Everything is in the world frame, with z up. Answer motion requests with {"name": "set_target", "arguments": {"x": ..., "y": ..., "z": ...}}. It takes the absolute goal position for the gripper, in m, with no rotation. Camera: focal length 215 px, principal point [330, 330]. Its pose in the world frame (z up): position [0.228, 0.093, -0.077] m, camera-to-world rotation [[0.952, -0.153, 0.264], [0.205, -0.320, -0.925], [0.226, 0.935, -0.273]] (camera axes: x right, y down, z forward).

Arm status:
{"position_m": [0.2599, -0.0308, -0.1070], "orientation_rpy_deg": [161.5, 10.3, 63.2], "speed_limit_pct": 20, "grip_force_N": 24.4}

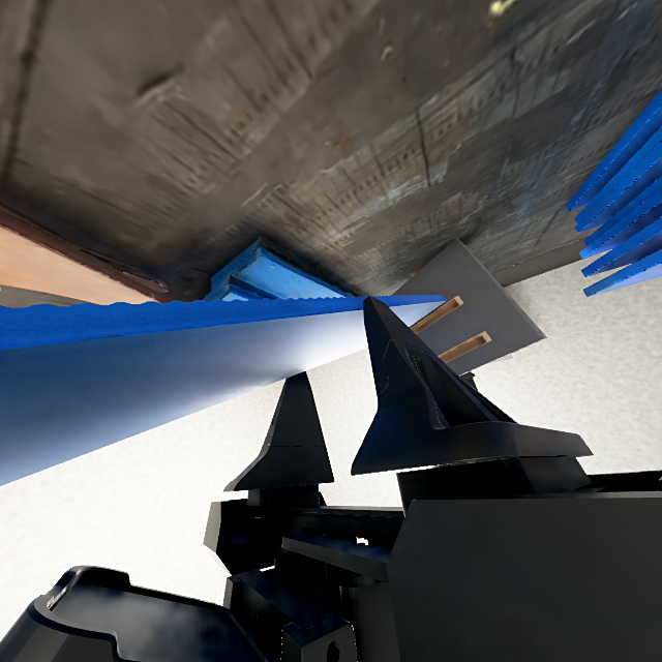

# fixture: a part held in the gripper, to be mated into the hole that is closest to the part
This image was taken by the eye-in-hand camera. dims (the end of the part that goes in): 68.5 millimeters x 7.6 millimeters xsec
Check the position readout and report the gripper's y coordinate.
-0.0308
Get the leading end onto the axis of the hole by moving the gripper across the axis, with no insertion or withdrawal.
{"name": "set_target", "arguments": {"x": 0.2596, "y": -0.0314, "z": -0.1051}}
